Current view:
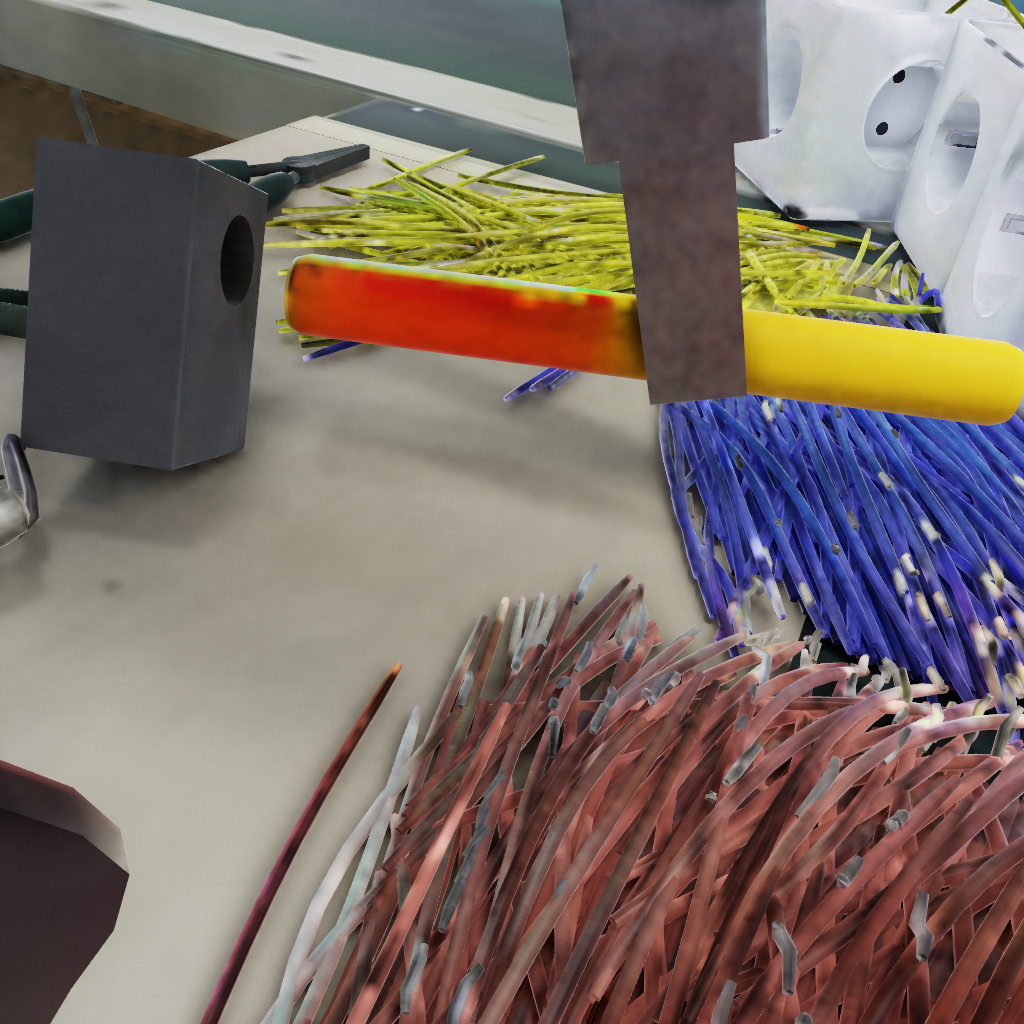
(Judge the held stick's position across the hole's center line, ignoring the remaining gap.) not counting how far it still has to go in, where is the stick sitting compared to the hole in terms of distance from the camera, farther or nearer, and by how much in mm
farther, 3.5 mm
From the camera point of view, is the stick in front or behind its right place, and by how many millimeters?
Behind, 3.5 mm
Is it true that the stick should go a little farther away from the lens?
No
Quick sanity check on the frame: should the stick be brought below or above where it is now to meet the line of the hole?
Above
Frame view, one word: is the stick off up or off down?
down
